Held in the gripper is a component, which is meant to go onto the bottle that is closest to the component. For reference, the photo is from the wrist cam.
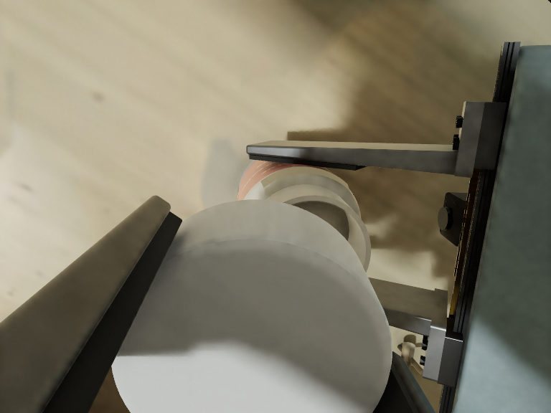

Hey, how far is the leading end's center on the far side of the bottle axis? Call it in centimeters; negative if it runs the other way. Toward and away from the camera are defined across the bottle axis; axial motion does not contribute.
-1.61

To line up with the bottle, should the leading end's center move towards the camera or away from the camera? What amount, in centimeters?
away, 1.61 cm

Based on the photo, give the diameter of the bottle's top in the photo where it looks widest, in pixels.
124 px

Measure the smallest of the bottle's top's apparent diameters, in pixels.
114 px

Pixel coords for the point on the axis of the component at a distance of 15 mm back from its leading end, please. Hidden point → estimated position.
(252, 351)

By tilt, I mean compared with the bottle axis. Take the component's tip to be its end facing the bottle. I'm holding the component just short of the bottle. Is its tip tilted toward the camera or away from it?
Toward the camera.

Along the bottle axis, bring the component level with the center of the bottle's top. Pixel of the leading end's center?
(249, 230)

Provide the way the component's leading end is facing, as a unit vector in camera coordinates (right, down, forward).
[-0.02, -0.32, 0.95]

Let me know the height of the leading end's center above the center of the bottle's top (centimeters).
5.55 cm

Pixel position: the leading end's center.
(255, 307)

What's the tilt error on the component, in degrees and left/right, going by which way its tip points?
5° right

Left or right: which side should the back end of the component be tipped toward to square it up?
Right

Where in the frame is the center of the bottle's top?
(310, 255)
